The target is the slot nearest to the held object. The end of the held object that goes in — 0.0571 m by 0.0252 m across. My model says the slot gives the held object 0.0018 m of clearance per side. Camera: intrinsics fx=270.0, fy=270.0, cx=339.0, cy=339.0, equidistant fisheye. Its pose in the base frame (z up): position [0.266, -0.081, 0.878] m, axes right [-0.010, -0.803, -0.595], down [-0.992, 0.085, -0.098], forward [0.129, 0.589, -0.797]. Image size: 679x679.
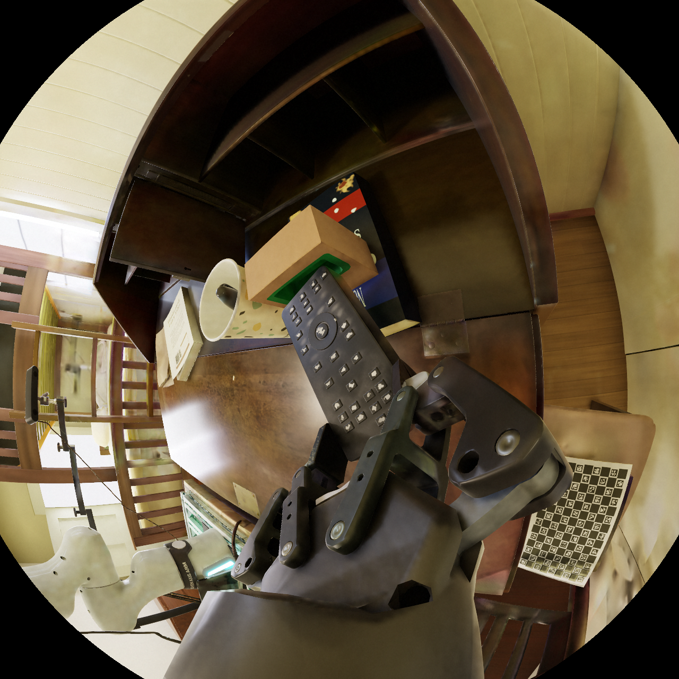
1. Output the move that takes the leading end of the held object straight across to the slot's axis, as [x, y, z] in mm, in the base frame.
[0.0, -0.1, -0.1]
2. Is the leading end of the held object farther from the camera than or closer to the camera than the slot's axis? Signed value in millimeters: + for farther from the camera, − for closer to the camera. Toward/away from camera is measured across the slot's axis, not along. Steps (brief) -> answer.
Leading end at (310, 293), slot at (307, 282)
Gap along the axis ≈ 10.5 mm
Pushed straight in, it lands at (307, 282)
Its miss has a component of 0.0 px closer to the camera
Scale that way ≈ 0.6 px/mm
Offset = 0.0 / 0.6 = 0.0 mm
Answer: 0.0
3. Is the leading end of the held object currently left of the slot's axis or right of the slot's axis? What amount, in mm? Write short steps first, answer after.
Leading end at (310, 293), slot at (307, 282)
Gap along the axis ≈ 10.5 mm
Pushed straight in, it lands at (307, 282)
Its miss has a component of 0.2 px left
Scale that way ≈ 1.18 px/mm
Offset = 0.2 / 1.18 = 0.2 mm
Answer: 0.2 mm left
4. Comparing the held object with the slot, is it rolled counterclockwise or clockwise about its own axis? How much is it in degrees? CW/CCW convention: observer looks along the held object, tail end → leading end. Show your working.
Across its leading end, its midline runs from (290, 315) to (330, 270)
Matched to the slot, that would run from (291, 315) to (330, 269)
So it's rolled about 2° clockwise
Answer: 2° clockwise
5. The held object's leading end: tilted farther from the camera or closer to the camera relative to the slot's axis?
farther
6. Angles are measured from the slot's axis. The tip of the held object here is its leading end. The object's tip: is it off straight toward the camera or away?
Away, by 17°.
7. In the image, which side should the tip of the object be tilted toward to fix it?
Right
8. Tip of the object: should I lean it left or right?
Right.
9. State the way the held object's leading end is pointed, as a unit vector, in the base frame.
[0.80, 0.60, -0.12]
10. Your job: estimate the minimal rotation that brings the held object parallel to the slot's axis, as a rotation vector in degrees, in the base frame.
[2, -7, -19]
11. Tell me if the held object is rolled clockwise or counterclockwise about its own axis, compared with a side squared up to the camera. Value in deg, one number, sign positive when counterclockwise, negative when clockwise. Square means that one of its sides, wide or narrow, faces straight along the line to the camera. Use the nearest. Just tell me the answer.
26
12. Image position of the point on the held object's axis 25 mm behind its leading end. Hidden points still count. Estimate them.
(321, 313)
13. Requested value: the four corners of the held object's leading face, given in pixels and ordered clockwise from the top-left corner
(321, 264), (339, 275), (300, 318), (280, 311)
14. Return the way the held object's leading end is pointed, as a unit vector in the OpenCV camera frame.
[-0.42, -0.73, 0.55]
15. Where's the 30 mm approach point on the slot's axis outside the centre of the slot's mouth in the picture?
(315, 314)
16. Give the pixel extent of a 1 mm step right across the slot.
1.2
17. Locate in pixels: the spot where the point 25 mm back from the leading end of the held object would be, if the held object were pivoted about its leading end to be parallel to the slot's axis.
(316, 320)
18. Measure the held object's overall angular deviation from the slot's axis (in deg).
20
